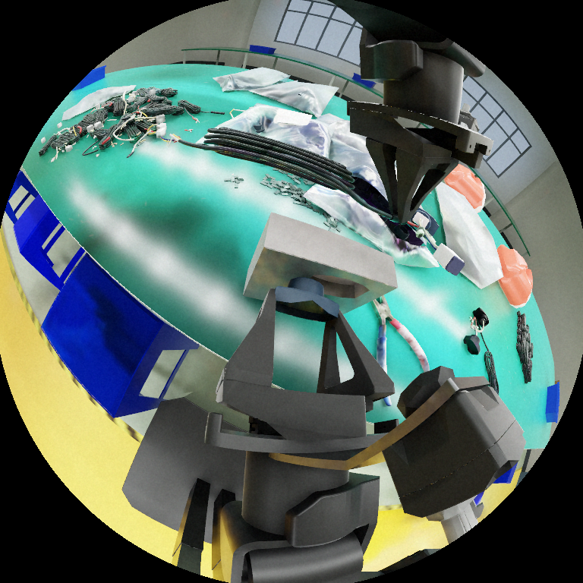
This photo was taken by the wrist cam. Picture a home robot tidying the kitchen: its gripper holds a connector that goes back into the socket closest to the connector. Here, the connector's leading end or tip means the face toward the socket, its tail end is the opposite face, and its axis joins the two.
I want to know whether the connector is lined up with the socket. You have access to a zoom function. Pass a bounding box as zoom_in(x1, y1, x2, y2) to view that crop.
zoom_in(180, 170, 400, 390)
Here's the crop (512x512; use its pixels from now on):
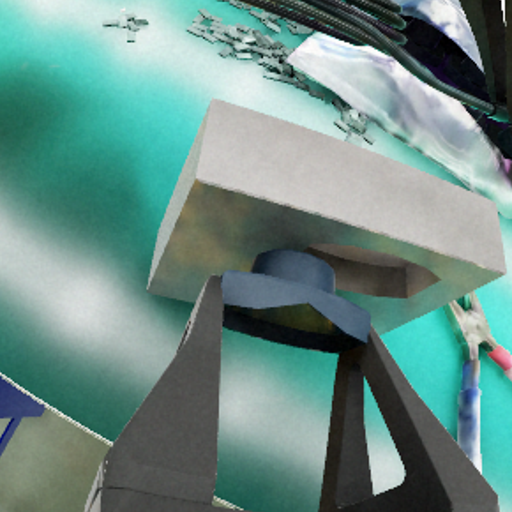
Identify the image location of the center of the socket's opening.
(365, 273)
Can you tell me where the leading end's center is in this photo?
(295, 265)
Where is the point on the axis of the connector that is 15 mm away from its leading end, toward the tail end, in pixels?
(288, 306)
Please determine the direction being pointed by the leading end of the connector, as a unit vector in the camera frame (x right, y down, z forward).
[0.16, -0.91, 0.37]
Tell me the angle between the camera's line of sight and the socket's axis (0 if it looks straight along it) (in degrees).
64.8
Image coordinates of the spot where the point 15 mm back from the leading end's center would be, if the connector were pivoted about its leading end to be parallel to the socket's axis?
(292, 306)
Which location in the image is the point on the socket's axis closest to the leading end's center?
(365, 285)
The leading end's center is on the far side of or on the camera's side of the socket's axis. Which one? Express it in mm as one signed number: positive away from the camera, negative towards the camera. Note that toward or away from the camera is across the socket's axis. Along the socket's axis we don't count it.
-15.4
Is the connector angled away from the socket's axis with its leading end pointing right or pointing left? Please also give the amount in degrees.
4.6° right
